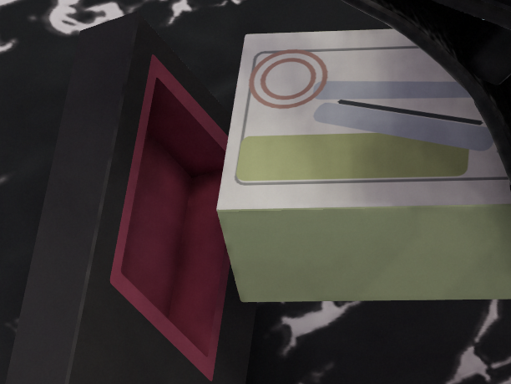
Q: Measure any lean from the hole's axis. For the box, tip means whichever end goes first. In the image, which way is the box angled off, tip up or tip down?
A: Tip up

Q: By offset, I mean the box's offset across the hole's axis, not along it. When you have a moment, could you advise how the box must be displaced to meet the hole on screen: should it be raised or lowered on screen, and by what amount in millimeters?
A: Lowered, 7 mm

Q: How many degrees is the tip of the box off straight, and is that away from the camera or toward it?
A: 17°, toward the camera

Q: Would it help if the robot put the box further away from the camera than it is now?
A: Yes
